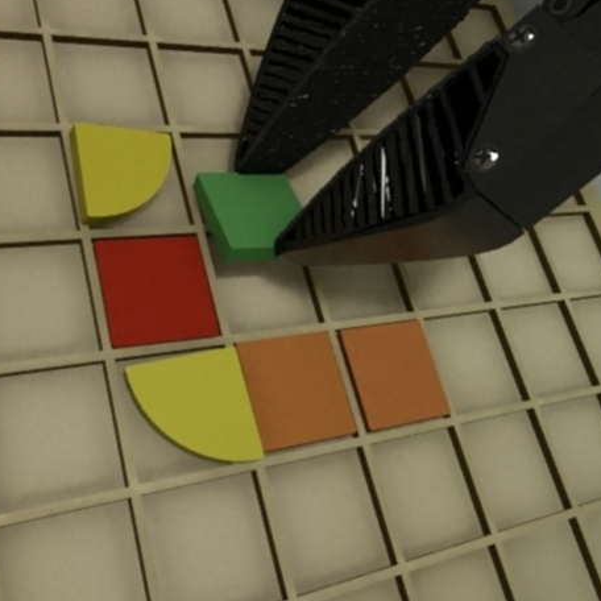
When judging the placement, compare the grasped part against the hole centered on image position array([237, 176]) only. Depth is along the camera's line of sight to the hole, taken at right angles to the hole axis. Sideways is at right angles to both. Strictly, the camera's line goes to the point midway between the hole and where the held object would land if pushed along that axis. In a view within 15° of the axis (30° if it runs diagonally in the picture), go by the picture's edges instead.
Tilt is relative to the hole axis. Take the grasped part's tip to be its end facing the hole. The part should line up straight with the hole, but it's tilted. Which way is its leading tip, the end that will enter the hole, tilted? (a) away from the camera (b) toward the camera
b

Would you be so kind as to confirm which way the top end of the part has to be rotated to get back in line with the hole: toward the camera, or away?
Toward

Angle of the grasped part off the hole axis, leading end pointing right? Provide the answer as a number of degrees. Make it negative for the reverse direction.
10.9

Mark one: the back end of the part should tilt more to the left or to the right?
right

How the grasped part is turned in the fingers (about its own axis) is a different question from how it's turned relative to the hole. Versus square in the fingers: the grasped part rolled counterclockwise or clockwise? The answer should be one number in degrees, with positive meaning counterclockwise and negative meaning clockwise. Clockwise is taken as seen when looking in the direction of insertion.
0.0

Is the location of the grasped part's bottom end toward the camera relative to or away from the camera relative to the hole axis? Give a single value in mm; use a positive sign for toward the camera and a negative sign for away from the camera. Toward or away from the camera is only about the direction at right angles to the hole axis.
11.9

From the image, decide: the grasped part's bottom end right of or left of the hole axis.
Right

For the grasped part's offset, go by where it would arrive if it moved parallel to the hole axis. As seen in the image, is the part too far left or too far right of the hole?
Too far right
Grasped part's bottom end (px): (253, 221)
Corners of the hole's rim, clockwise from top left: (178, 131), (268, 133), (294, 220), (201, 225)
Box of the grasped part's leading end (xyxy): [191, 185, 315, 262]
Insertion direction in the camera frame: [-0.39, 0.41, 0.83]
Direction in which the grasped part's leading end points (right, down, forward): [-0.33, 0.65, 0.68]
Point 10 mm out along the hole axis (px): (251, 157)
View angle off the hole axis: 39.2 degrees
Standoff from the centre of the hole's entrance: 4.6 mm
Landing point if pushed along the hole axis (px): (246, 229)
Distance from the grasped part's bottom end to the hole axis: 16.1 mm
